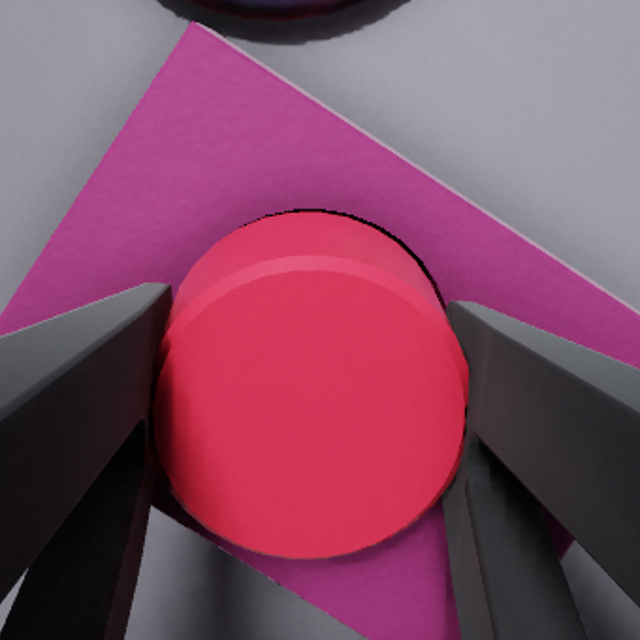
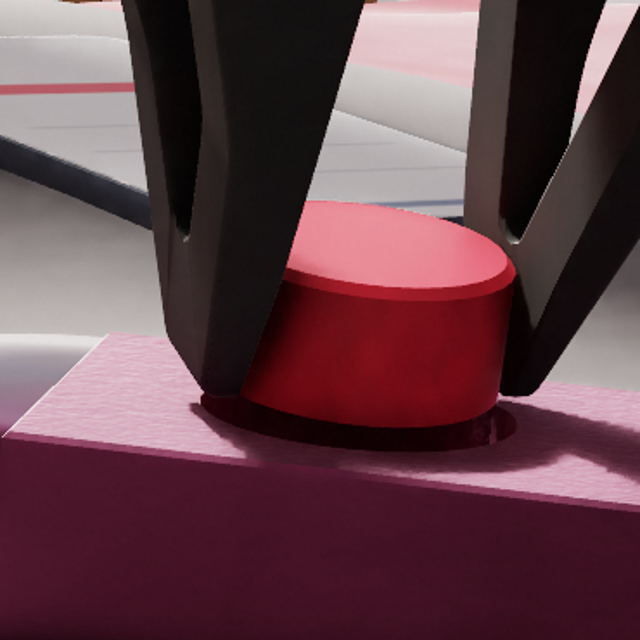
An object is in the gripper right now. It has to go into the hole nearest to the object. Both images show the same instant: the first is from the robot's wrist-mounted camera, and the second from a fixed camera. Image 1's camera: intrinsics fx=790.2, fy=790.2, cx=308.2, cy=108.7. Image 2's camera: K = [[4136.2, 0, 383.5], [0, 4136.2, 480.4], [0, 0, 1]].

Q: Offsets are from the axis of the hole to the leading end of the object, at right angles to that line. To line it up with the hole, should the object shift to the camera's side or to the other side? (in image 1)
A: the other side

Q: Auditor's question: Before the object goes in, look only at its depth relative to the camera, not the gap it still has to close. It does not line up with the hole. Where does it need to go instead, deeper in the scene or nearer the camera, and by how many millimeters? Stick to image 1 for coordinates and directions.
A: Deeper in the scene, 1.7 mm

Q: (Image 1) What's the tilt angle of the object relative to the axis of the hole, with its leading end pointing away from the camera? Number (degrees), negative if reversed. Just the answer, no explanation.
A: -6

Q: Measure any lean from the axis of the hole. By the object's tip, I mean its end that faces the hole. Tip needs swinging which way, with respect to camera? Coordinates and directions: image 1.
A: Away from the camera.
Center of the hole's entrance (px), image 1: (309, 351)
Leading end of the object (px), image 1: (305, 346)
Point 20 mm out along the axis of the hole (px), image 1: (316, 436)
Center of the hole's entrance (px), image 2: (359, 411)
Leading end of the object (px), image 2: (350, 375)
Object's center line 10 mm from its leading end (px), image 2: (362, 281)
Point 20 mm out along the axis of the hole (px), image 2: (375, 215)
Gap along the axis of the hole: 3.3 mm
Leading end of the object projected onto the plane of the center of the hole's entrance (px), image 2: (347, 407)
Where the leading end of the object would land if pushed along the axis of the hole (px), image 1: (305, 336)
